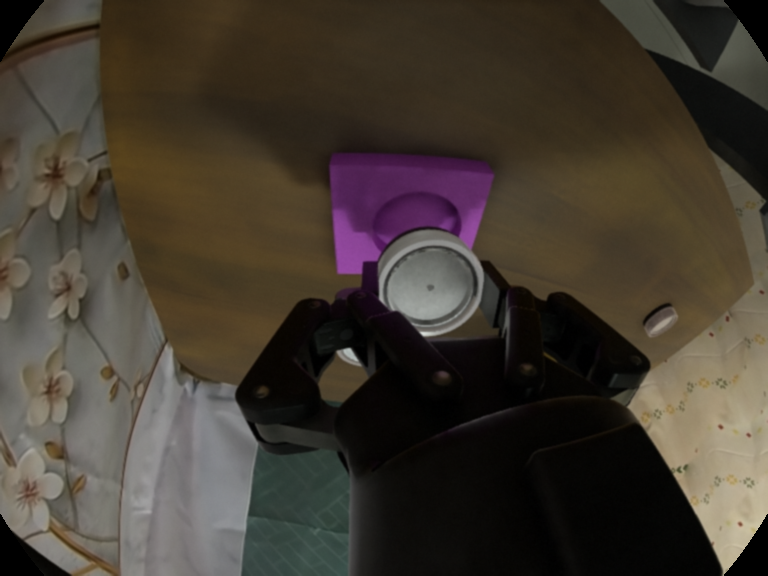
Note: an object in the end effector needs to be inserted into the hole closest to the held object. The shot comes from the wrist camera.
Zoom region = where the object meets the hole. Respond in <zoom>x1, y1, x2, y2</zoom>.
<zoom>330, 150, 540, 360</zoom>
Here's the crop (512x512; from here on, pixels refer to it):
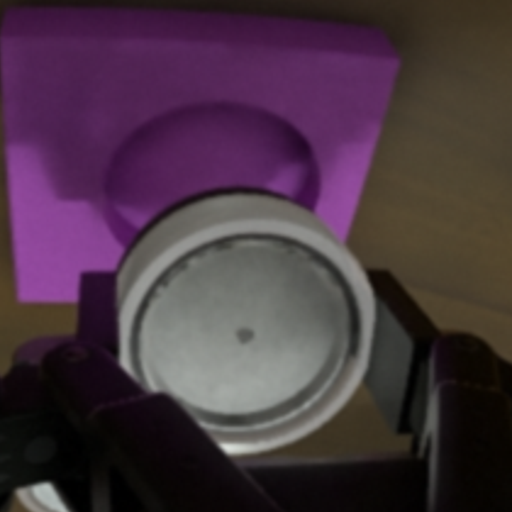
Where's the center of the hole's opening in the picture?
[211, 195]
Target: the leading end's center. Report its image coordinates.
[231, 300]
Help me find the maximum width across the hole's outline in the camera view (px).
222
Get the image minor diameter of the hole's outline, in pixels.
172
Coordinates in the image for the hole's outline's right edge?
[321, 178]
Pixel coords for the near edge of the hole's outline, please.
[194, 102]
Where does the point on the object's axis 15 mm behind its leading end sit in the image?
[242, 329]
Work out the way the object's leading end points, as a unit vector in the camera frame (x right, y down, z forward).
[-0.04, -0.47, 0.88]
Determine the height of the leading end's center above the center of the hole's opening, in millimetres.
36.9
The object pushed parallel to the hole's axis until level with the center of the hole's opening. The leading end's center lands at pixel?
[214, 202]
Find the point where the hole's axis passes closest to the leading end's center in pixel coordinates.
[227, 293]
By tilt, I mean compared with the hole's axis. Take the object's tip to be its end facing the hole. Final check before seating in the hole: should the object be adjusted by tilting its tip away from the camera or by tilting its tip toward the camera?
It should be adjusted by tilting its tip 21.0° toward the camera.
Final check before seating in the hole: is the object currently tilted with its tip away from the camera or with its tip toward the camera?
It is tilted with its tip 21.0° away from the camera.
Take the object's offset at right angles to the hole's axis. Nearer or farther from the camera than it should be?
farther
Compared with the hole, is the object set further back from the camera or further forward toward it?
Further back
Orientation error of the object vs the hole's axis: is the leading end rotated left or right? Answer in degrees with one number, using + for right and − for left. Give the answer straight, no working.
-5.2
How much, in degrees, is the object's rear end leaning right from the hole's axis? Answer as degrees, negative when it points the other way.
+5.2
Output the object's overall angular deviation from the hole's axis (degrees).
21.7
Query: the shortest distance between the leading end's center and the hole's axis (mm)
2.7
